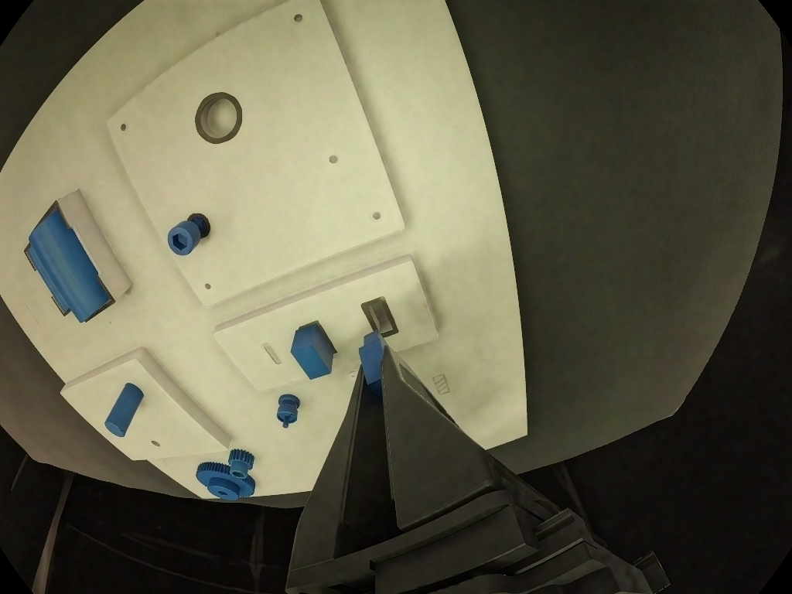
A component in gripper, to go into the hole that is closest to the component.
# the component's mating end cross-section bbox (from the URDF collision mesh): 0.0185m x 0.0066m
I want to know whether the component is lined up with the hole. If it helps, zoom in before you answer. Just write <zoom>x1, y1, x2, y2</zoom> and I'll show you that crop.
<zoom>320, 260, 460, 400</zoom>
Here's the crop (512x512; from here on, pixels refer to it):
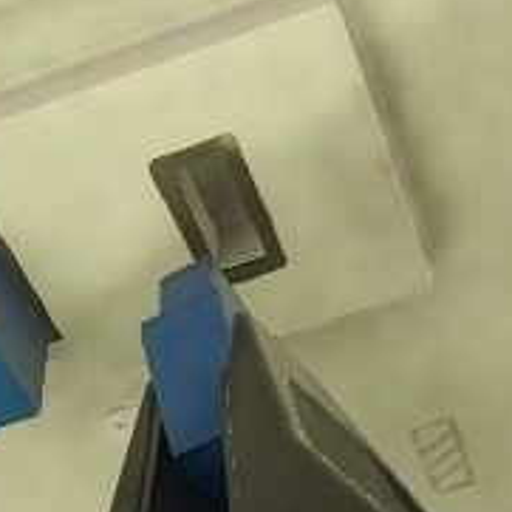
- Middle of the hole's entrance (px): (220, 216)
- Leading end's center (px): (225, 325)
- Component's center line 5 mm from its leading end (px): (227, 349)
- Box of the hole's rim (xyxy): [169, 152, 269, 275]
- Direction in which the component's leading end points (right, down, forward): [-0.08, -0.42, 0.91]
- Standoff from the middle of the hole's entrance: 28.9 mm
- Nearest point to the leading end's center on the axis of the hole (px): (236, 359)
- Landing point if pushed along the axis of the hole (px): (210, 183)
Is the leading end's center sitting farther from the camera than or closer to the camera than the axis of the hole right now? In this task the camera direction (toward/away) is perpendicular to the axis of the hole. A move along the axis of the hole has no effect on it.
Closer
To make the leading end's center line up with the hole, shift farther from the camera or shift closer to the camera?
Farther
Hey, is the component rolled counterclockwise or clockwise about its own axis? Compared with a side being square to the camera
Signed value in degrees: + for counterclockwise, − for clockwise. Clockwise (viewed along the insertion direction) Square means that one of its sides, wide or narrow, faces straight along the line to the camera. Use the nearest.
26
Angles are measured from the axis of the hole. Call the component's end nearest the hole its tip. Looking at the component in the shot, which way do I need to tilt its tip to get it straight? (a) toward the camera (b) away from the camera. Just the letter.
a
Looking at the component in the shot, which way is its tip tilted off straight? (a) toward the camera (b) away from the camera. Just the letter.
b
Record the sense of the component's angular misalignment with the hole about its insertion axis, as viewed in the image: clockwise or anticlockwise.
anticlockwise
